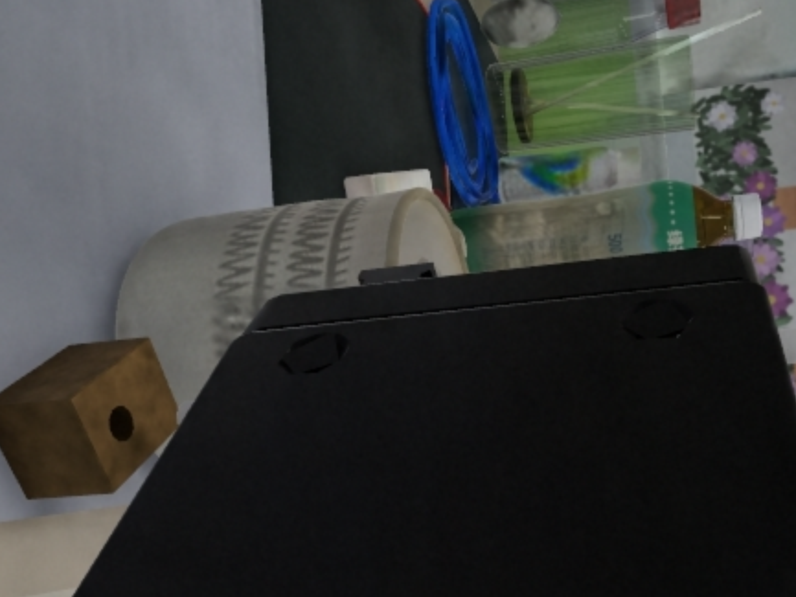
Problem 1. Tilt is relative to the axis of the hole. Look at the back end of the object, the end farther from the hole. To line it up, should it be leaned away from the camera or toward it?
Toward it
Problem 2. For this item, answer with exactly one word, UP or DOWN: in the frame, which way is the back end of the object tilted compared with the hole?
UP
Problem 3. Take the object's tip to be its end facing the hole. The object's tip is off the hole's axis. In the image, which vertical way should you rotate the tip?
Up
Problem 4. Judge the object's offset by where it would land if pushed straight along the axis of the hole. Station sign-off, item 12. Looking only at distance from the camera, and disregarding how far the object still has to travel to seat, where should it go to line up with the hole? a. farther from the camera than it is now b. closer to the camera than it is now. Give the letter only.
b
